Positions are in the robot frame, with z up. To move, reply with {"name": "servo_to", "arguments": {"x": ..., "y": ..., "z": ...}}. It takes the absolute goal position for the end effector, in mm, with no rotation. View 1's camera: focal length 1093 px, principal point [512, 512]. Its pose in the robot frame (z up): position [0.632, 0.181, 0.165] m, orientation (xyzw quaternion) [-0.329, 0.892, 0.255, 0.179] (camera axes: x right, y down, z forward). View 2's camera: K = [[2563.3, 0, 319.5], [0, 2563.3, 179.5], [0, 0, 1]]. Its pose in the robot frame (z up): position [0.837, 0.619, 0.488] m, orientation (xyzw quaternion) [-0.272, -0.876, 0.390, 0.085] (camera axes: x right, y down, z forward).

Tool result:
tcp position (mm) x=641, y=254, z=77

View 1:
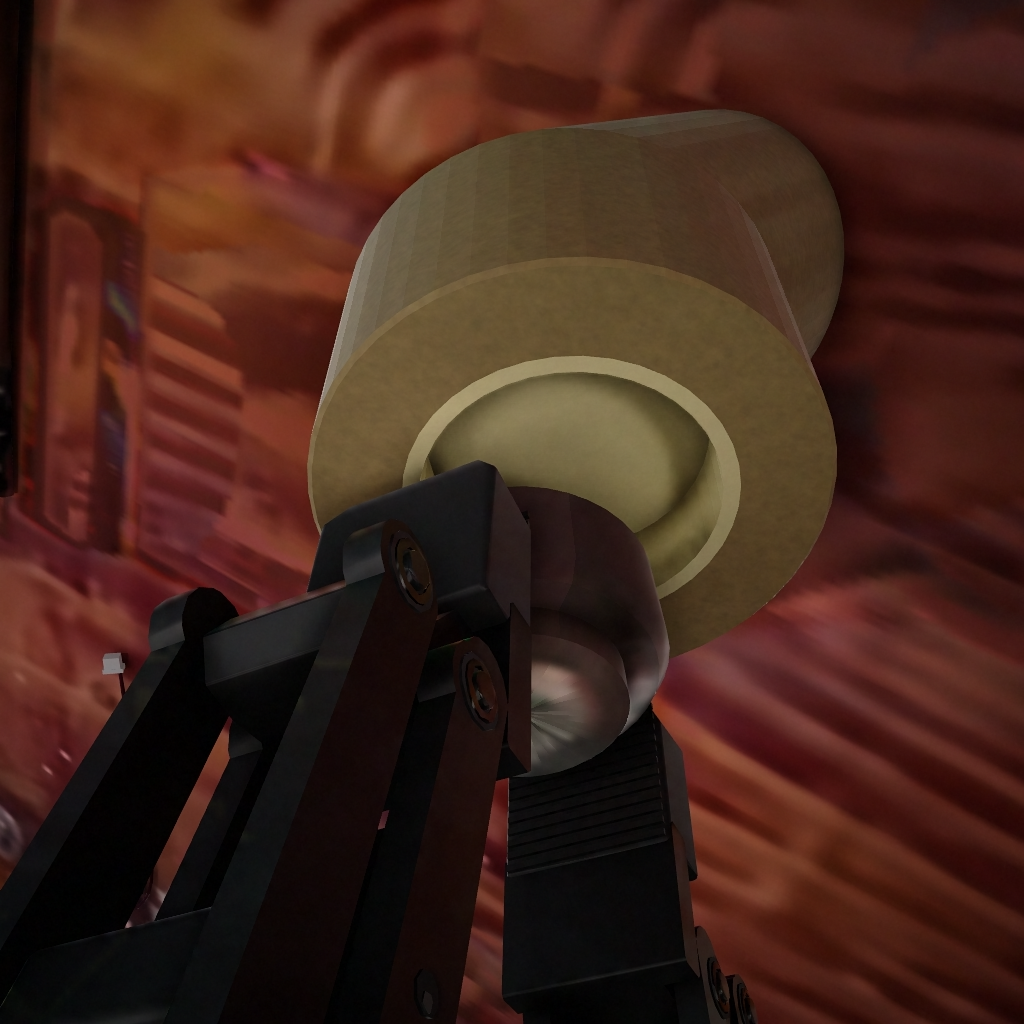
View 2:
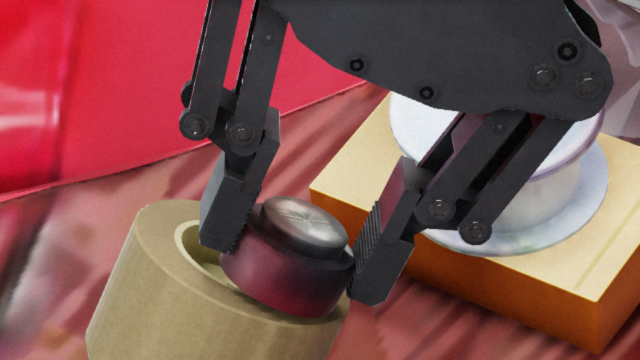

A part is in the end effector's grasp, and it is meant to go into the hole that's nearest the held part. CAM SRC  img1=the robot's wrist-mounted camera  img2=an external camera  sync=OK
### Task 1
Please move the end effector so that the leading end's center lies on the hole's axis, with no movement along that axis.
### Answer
{"name": "servo_to", "arguments": {"x": 642, "y": 242, "z": 77}}
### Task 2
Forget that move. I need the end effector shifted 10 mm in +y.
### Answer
{"name": "servo_to", "arguments": {"x": 641, "y": 264, "z": 77}}
